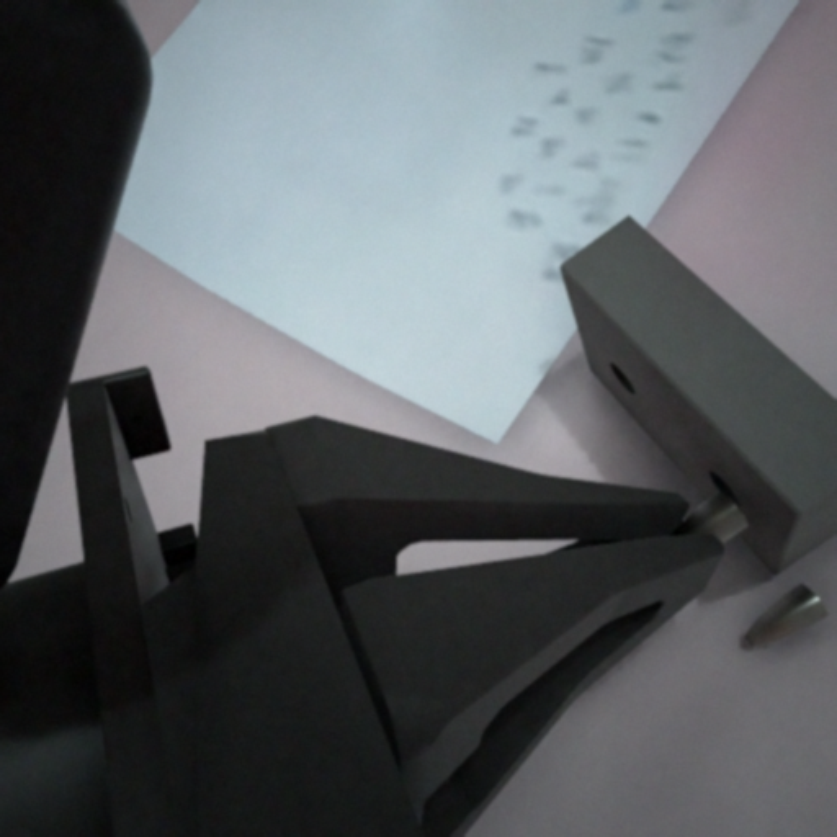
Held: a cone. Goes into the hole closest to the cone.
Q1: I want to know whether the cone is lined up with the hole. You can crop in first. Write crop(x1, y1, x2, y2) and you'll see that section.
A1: crop(667, 420, 837, 590)
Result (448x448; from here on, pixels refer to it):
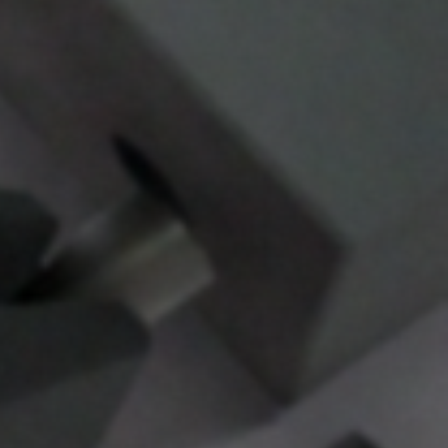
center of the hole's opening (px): [150, 181]
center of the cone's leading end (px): [178, 230]
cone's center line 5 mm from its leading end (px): [120, 270]
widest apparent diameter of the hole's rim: 122 px
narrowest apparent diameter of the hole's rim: 26 px
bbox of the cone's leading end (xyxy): [140, 185, 217, 275]
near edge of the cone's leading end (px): [186, 225]
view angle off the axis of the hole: 77.6°
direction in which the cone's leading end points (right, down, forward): [0.80, -0.59, -0.10]
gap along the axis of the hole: 2.0 mm
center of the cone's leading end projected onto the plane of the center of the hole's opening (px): [201, 214]
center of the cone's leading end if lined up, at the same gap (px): [129, 196]
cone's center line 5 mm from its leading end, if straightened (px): [120, 270]
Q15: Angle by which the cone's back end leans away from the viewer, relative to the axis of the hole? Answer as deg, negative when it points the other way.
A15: 2.8
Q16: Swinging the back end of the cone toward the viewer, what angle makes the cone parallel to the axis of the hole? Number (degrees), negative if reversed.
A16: 2.8
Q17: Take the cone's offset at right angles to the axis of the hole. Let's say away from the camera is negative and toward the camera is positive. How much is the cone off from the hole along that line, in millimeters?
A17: +5.6 mm
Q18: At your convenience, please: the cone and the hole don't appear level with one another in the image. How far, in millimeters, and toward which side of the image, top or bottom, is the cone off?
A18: Toward the bottom, 3.9 mm
